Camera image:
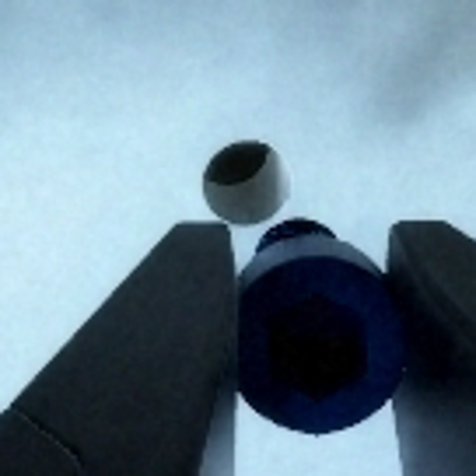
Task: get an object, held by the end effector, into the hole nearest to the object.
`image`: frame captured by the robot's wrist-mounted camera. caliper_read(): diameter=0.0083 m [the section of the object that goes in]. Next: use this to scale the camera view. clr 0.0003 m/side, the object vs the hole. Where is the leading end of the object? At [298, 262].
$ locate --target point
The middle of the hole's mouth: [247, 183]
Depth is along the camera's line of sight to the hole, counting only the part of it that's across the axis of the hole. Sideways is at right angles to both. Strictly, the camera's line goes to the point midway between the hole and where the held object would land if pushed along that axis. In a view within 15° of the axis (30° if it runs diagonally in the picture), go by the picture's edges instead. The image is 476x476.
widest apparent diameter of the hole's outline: 88 px
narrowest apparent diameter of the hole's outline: 82 px
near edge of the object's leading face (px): [278, 221]
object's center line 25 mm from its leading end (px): [314, 335]
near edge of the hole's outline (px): [228, 146]
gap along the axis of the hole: 21 mm
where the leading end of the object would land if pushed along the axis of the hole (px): [263, 193]
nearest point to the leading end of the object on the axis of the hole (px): [280, 251]
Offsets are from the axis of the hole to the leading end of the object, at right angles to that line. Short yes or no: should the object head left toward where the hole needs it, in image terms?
Yes
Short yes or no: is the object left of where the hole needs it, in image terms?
No
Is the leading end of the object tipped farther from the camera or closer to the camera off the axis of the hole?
farther
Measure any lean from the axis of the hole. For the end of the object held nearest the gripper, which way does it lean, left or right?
left
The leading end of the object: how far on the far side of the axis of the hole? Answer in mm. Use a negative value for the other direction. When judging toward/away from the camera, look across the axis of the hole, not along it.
2
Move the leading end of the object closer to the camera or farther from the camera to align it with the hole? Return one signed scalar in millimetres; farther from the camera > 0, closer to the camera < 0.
-2
